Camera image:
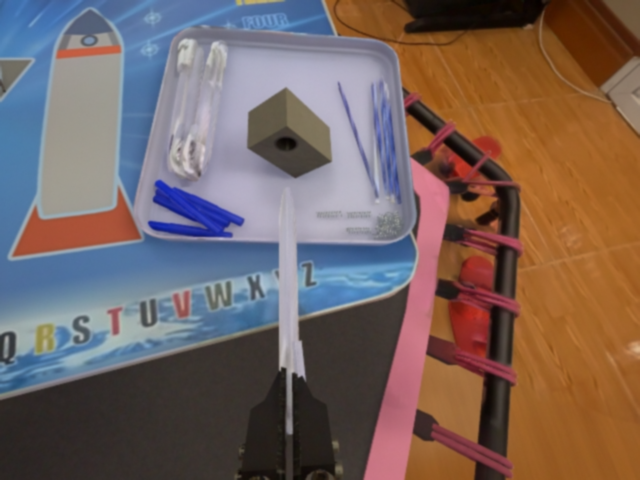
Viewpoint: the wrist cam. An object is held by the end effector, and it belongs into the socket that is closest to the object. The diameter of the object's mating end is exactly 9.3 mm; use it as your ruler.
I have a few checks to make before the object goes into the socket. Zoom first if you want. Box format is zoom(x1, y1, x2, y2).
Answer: zoom(180, 80, 350, 250)
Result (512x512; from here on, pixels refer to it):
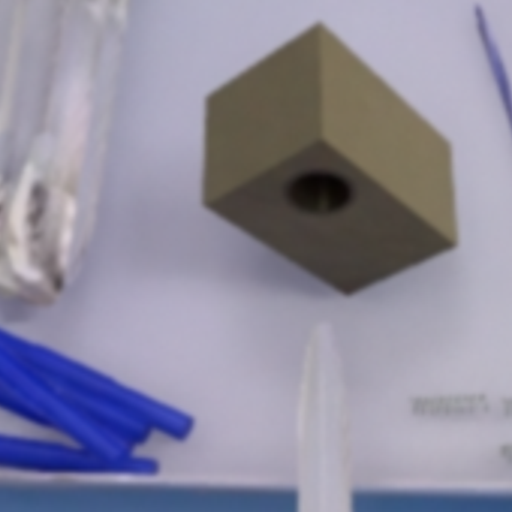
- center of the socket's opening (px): [320, 192]
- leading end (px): [322, 326]
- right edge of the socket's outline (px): [350, 193]
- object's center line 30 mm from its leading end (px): [324, 467]
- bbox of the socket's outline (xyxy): [290, 173, 350, 211]
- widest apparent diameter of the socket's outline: 60 px
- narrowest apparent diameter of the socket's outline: 38 px
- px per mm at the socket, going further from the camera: 3.0
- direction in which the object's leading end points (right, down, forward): [-0.04, -0.94, 0.34]
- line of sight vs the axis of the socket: 53°
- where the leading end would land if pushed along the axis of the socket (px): [320, 197]
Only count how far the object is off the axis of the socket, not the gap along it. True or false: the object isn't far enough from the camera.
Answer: False
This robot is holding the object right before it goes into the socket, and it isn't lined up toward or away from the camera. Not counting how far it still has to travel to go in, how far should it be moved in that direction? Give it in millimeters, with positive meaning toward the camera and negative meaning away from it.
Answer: +1.5 mm
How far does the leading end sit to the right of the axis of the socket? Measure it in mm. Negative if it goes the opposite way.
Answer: 0.1
